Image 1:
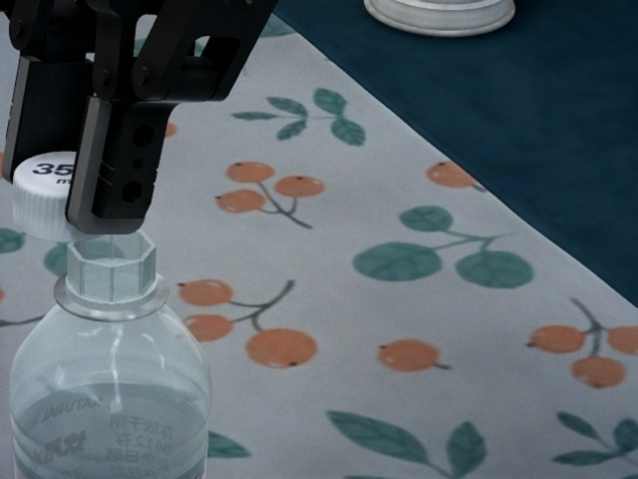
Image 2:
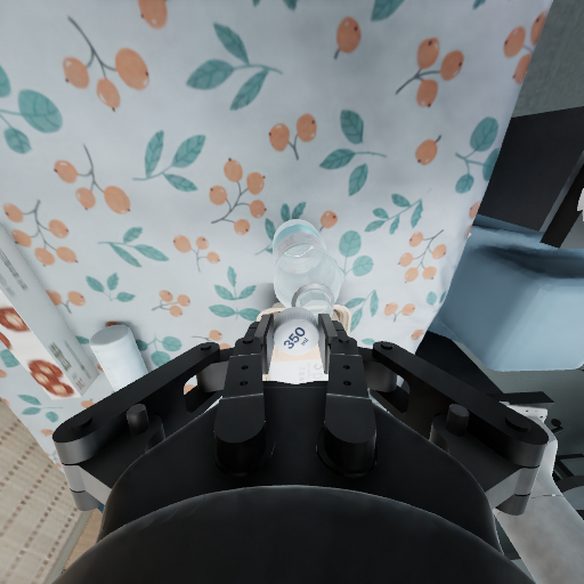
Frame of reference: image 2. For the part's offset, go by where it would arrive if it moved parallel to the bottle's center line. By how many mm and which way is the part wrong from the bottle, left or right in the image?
16 mm left
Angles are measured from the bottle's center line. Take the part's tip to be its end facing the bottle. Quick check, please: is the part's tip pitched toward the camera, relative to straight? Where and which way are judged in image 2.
No
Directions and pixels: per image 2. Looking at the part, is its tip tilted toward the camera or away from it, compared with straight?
away
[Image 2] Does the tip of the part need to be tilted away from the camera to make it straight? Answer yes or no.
no
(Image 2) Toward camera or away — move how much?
3 mm toward the camera.
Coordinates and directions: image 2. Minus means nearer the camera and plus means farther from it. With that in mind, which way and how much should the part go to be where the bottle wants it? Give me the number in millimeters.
-3 mm
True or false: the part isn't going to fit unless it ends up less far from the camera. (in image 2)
True
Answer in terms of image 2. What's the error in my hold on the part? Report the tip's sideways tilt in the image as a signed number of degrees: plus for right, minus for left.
2°
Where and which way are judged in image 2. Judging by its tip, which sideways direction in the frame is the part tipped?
Right
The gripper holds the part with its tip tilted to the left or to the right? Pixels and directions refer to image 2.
The tip is tilted to the right.
